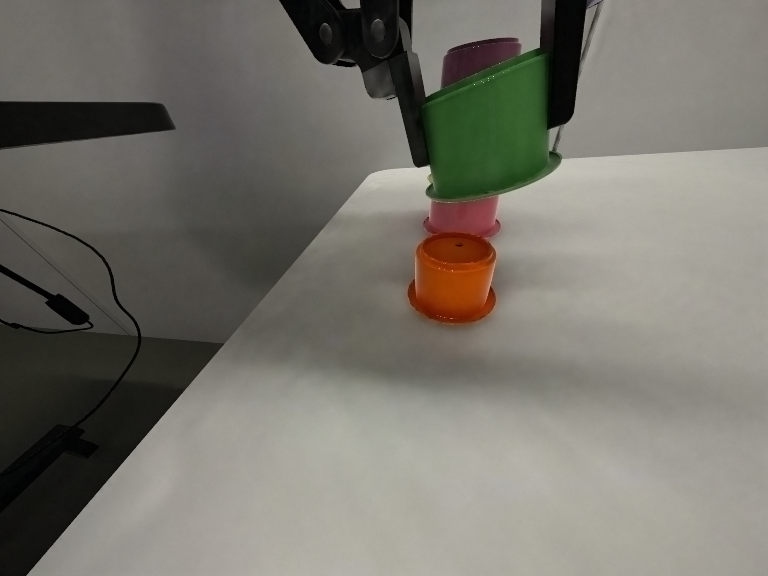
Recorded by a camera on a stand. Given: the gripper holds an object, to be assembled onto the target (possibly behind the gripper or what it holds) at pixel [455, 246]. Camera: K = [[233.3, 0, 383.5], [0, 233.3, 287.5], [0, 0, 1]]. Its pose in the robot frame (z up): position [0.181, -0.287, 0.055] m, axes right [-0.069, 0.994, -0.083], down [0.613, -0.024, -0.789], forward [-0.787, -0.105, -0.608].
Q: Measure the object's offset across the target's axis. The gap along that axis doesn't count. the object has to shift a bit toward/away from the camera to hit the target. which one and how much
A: toward, 7.7 mm
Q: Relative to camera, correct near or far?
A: Near
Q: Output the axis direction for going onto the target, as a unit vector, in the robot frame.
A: [0.00, 0.00, -1.00]
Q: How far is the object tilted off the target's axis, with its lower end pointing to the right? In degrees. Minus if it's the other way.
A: 14
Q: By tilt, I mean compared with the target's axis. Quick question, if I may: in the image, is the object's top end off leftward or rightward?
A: It is off 14° leftward.
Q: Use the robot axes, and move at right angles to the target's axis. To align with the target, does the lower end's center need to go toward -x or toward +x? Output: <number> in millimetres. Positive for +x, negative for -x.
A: 4.9
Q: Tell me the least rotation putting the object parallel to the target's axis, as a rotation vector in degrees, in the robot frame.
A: [-14, 2, 0]
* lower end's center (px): [486, 178]
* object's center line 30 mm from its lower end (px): [479, 98]
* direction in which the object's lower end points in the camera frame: [0.32, 0.78, 0.54]
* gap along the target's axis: 31.2 mm
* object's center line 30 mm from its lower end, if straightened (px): [500, 92]
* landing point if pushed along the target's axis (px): [475, 240]
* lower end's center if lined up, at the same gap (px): [462, 182]
